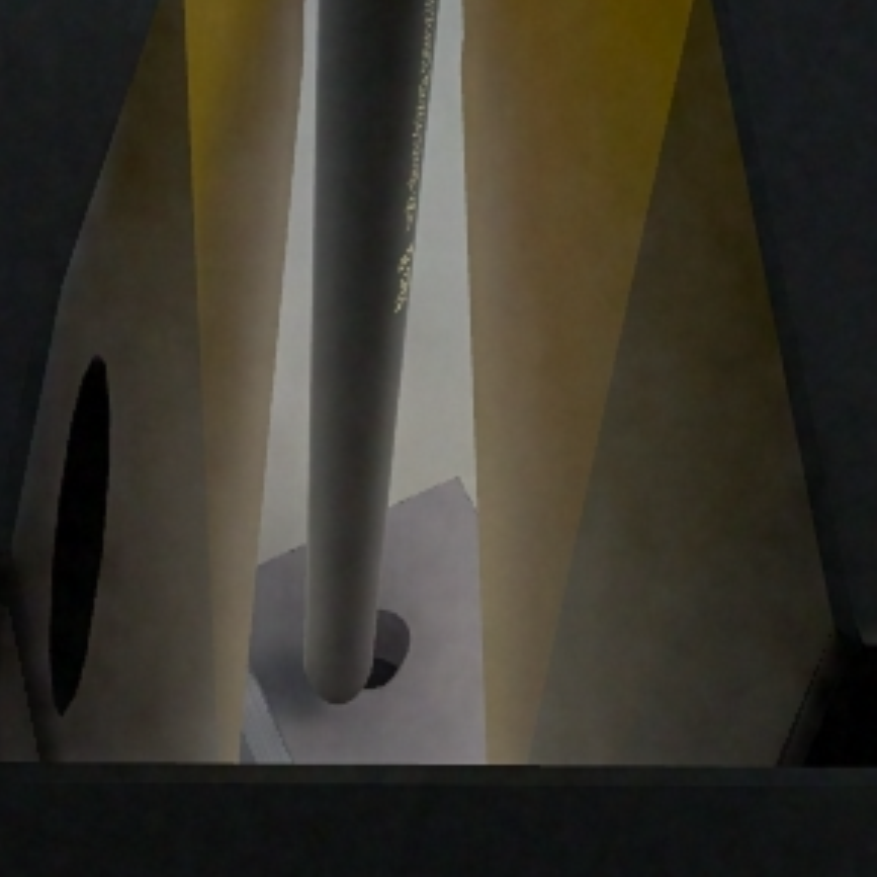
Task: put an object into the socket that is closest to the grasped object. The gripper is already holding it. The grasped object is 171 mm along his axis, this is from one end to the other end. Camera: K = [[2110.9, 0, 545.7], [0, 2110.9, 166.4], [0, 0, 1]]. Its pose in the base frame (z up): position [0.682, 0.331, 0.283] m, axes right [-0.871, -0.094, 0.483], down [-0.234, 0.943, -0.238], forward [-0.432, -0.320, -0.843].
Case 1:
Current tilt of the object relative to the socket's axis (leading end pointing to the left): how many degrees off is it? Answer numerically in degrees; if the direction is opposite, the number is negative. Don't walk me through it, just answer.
0
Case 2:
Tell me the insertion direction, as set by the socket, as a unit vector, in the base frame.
[-0.41, 0.23, -0.88]
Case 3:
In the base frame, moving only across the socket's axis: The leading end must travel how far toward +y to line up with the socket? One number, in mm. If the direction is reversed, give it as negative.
-4.5
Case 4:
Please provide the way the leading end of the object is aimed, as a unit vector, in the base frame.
[-0.40, 0.23, -0.89]
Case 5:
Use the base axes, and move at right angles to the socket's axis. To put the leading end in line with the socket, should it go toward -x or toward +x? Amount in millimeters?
-x, 3.0 mm
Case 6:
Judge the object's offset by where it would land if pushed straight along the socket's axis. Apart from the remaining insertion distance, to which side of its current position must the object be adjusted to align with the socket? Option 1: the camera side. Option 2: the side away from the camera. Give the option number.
2
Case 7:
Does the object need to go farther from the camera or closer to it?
Farther from the camera, by 4.5 mm.
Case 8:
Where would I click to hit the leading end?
(338, 670)
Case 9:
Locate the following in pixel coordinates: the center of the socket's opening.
(368, 646)
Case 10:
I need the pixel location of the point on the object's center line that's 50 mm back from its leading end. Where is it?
(349, 485)
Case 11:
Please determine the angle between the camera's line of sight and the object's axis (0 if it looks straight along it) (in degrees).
18°
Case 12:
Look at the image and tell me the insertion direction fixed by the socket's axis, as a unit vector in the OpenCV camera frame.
[-0.10, 0.52, 0.85]
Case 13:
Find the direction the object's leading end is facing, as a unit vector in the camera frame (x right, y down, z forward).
[-0.10, 0.53, 0.84]
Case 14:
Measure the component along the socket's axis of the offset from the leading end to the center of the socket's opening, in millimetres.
4.9 mm
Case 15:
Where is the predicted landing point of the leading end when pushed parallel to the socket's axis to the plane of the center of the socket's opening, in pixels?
(337, 684)
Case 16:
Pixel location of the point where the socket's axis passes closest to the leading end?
(369, 631)
